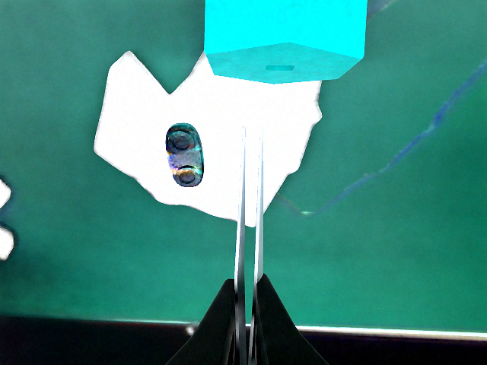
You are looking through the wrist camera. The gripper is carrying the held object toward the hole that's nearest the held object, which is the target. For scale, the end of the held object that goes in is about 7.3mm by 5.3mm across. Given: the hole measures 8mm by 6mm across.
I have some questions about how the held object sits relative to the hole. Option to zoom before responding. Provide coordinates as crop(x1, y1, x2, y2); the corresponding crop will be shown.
crop(150, 40, 370, 260)
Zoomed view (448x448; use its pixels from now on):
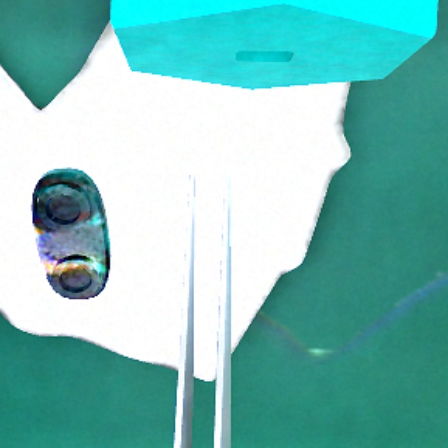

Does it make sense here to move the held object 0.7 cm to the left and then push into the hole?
No. That move goes the wrong way. Twist the held object 15° clockwise, as seen from its rear end. Move the held object 0.7 cm to the right. Then push it straight in.

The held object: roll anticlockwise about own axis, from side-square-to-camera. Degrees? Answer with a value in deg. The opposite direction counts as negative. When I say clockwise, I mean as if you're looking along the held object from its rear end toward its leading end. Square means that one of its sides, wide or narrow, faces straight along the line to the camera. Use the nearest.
14
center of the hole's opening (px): (264, 56)
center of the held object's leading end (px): (209, 174)
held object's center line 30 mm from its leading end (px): (204, 379)
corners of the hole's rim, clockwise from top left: (236, 50), (295, 51), (289, 62), (234, 60)
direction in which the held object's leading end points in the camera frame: [0.02, -1.00, -0.07]
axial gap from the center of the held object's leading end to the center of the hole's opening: 1.7 cm
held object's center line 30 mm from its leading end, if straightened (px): (202, 379)
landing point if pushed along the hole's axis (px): (213, 56)
